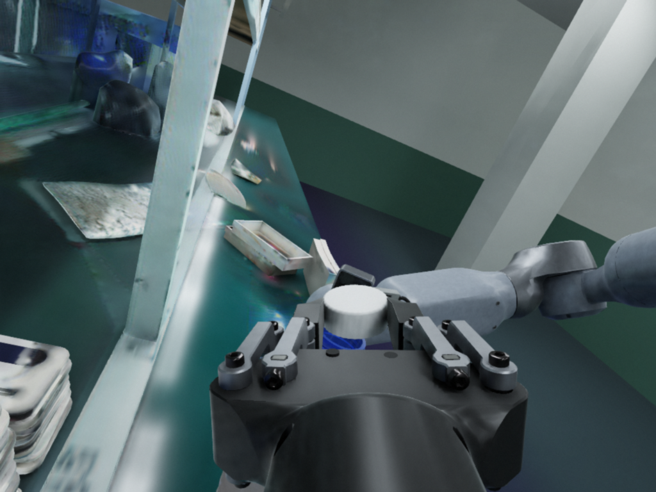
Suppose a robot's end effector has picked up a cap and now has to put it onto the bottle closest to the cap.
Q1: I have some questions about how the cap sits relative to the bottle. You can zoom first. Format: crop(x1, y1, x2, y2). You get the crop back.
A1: crop(280, 280, 390, 390)
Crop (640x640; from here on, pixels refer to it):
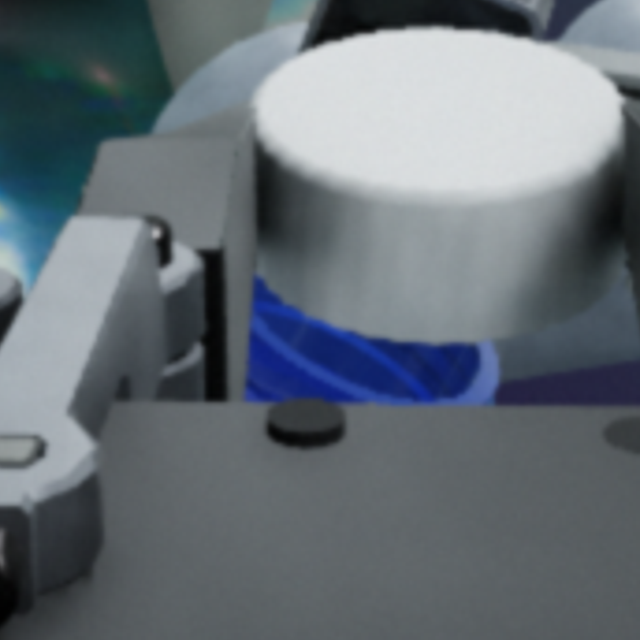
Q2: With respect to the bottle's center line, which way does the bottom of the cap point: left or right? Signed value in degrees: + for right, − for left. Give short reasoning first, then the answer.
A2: Bottom at [437, 243]
10 mm back along its center line: [437, 151]
If it were straight, that would be at [479, 159]
The difference has a component of 41.2 px left
At about 10.5 px/mm, that's 41.2 / 10.5 = 3.9 mm
Its rear end leans asin(3.9 / 10) = 23° that way, so its bottom points right
Answer: +23
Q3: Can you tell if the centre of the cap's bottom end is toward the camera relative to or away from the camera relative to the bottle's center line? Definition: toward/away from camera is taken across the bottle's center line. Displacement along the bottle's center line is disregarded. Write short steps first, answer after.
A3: Bottom at [437, 243], bottle at [359, 311]
Gap along the axis ≈ 8.1 mm
Pushed straight on, it lands at [403, 310]
Its miss has a component of 21.1 px away from the camera
Scale that way ≈ 4.87 px/mm
Offset = 21.1 / 4.87 = 4.3 mm
Answer: away
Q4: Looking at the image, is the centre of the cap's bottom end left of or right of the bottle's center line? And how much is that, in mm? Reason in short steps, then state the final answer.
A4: Bottom at [437, 243], bottle at [359, 311]
Gap along the axis ≈ 8.1 mm
Pushed straight on, it lands at [403, 310]
Its miss has a component of 39.2 px right
Scale that way ≈ 10.32 px/mm
Offset = 39.2 / 10.32 = 3.8 mm
Answer: 3.8 mm right
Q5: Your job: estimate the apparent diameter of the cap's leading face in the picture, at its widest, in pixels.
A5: 379
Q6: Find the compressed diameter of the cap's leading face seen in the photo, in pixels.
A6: 189
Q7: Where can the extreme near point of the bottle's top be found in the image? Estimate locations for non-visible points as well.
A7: [322, 382]
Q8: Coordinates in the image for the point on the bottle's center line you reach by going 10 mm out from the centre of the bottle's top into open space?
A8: [400, 227]
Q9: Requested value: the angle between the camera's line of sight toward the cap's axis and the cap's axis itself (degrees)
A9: 61
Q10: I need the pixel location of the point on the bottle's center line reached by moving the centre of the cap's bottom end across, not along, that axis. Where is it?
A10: [393, 243]
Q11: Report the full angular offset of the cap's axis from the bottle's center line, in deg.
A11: 24
